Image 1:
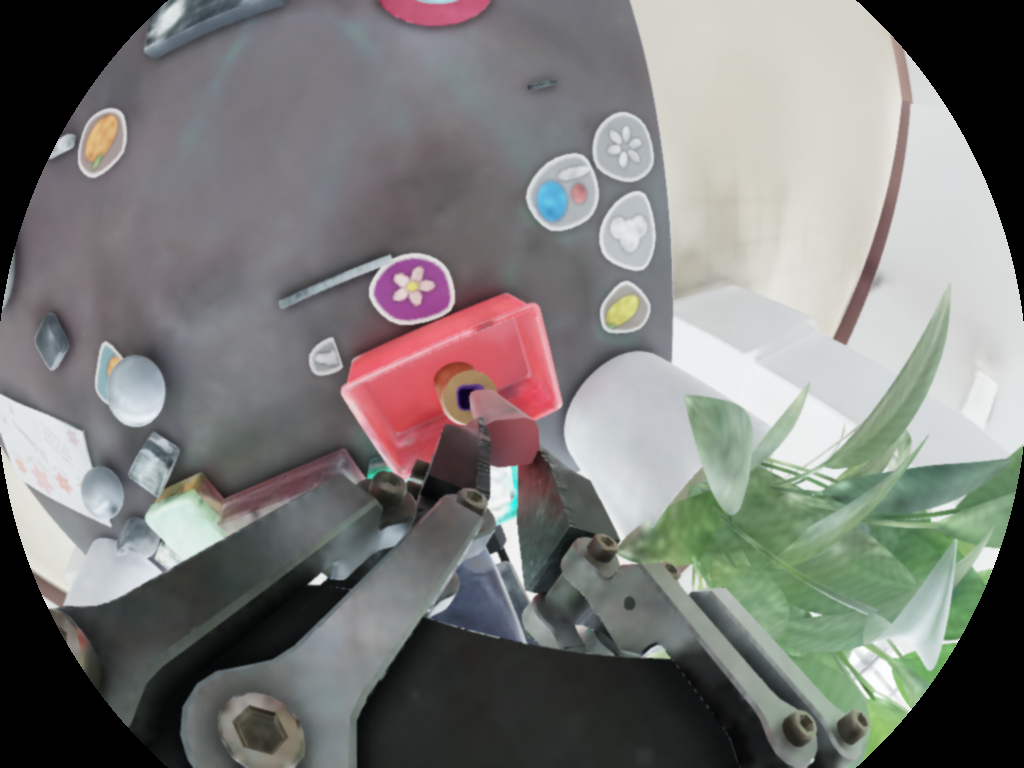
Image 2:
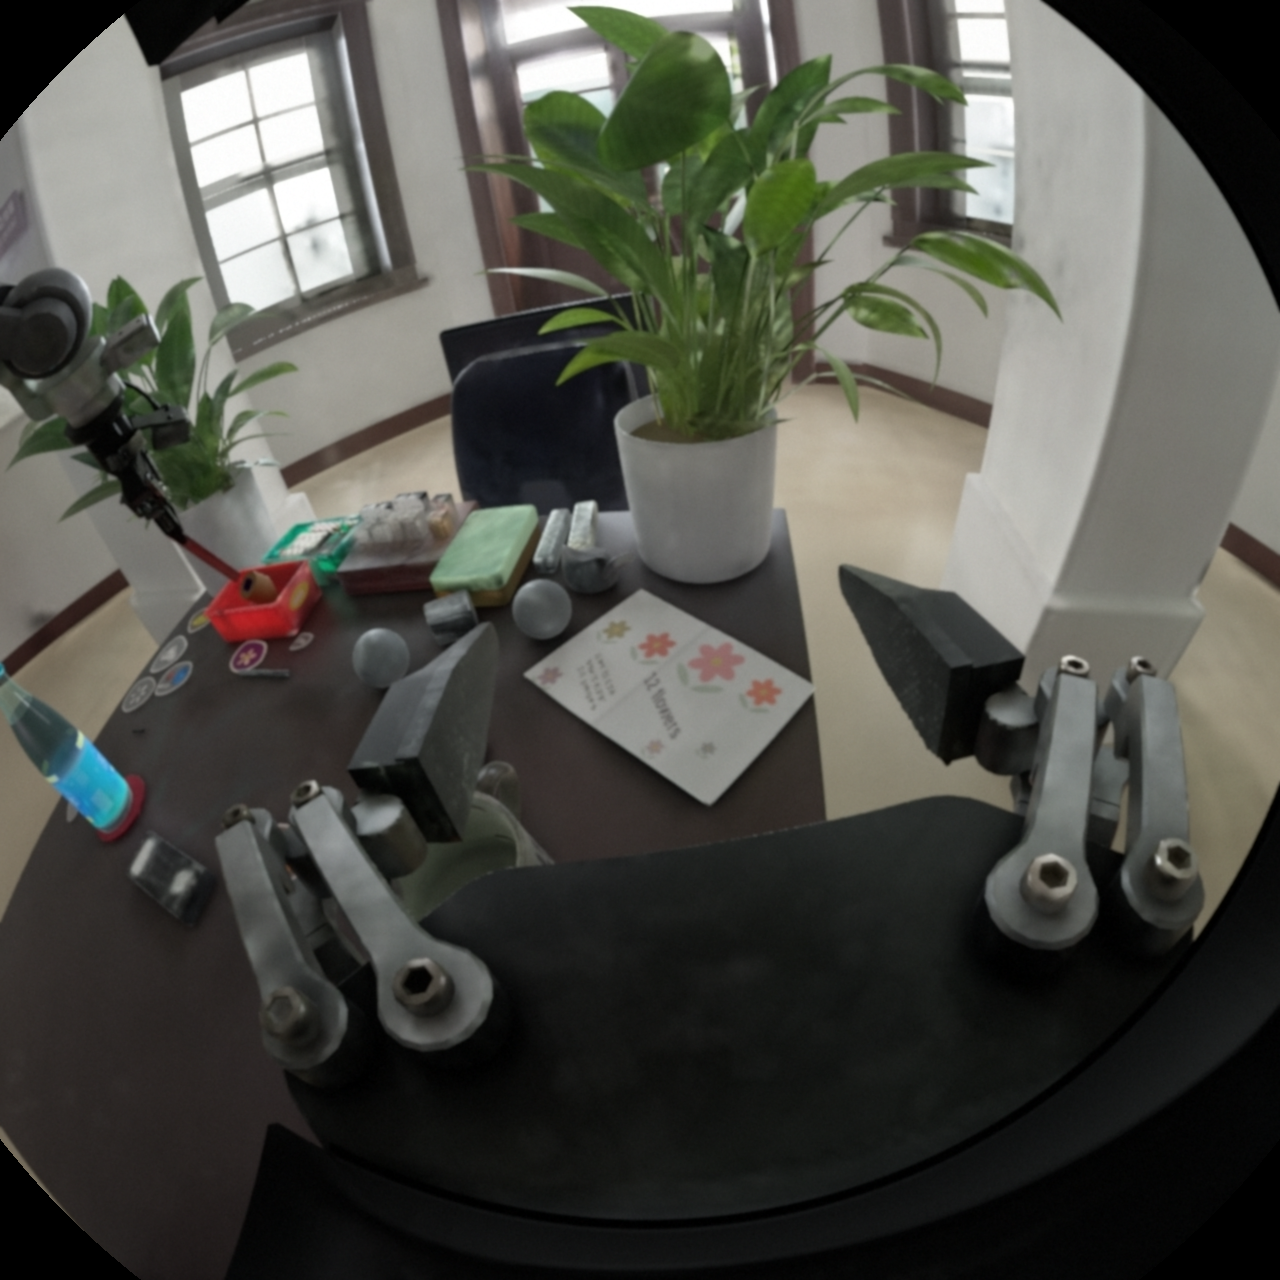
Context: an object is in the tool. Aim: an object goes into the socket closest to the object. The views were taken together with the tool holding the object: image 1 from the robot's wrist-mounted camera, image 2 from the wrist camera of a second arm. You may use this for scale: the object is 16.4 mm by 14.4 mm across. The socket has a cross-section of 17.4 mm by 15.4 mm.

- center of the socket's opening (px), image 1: (471, 397)
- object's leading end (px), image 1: (482, 401)
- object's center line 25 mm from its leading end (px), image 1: (485, 405)
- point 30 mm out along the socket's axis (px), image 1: (479, 393)
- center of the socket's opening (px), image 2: (247, 584)
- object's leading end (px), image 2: (236, 576)
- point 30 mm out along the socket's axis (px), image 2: (230, 577)
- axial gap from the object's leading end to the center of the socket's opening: 20 mm
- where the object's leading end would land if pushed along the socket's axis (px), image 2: (247, 581)
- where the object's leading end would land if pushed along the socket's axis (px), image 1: (477, 402)
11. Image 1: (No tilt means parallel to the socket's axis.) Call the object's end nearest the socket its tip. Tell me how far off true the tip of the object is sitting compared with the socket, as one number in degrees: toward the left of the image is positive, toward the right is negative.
-7°
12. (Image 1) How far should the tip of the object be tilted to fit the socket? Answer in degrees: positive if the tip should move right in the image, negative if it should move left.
-7°
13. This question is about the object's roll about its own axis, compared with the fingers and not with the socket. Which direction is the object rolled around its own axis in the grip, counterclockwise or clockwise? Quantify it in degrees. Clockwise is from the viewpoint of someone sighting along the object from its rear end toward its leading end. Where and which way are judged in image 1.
28° counterclockwise
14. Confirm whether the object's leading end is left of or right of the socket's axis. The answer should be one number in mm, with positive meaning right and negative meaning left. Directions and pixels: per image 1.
4
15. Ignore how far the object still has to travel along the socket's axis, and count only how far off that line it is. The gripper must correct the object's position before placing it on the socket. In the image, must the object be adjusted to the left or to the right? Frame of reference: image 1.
To the left
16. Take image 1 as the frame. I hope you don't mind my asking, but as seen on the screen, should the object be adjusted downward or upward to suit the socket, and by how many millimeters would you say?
Upward, 4 mm
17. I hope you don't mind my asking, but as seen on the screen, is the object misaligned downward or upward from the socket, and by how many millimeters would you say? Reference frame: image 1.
Downward, 4 mm
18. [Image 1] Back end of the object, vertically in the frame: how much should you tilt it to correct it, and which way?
10°, up
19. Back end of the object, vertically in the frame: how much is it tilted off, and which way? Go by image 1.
10°, down
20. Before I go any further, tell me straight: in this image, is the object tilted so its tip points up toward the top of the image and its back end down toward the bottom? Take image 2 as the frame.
No
